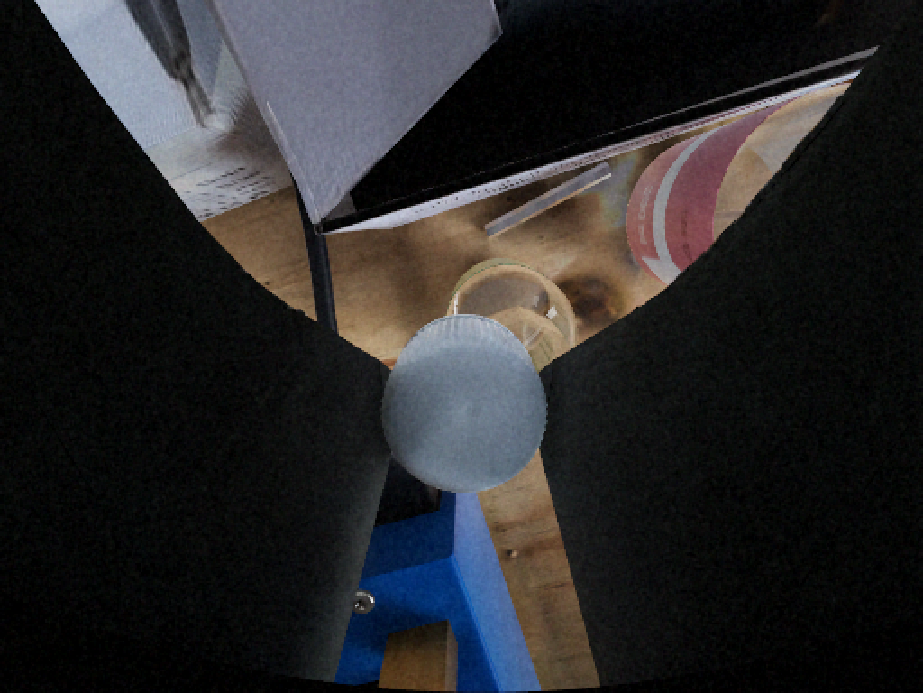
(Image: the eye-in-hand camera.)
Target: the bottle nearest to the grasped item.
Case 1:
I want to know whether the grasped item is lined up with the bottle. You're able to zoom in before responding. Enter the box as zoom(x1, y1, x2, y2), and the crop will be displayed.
zoom(350, 180, 750, 580)
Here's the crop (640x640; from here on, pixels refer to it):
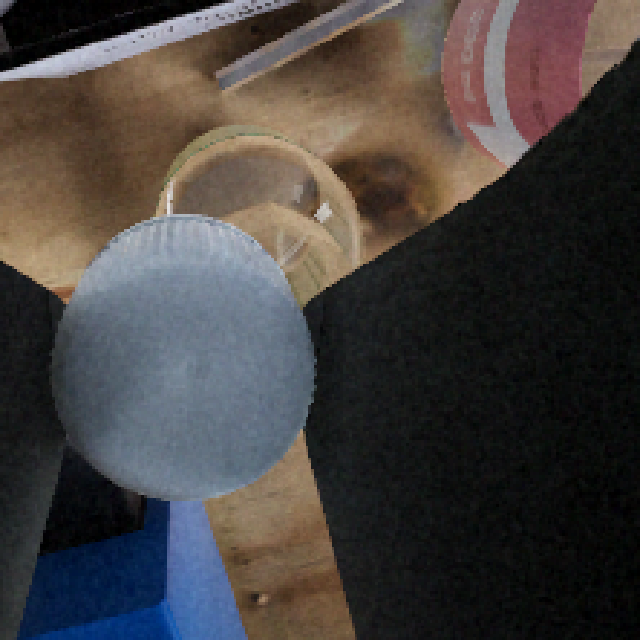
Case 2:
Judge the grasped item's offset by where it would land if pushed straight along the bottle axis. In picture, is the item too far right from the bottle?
No
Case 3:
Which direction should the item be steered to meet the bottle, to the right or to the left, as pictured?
It should be steered to the right.
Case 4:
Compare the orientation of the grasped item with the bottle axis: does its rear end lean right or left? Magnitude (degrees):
1° right
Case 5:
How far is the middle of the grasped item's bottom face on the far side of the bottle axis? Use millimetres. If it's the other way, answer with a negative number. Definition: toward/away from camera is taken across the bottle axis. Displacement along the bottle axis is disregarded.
-3
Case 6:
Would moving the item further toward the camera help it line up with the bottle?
No
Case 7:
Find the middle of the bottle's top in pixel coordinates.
(275, 306)
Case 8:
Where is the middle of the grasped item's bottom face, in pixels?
(182, 323)
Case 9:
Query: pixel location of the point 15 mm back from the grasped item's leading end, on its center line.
(182, 358)
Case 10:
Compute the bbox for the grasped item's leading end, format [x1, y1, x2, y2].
[72, 213, 293, 425]
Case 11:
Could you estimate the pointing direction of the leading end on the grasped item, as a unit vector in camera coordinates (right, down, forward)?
[0.01, -0.22, 0.97]
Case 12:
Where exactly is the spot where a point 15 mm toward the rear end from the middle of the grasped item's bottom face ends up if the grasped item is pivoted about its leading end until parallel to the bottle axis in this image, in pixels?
(181, 361)
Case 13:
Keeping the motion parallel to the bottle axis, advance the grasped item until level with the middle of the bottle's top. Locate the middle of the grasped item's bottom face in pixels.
(183, 302)
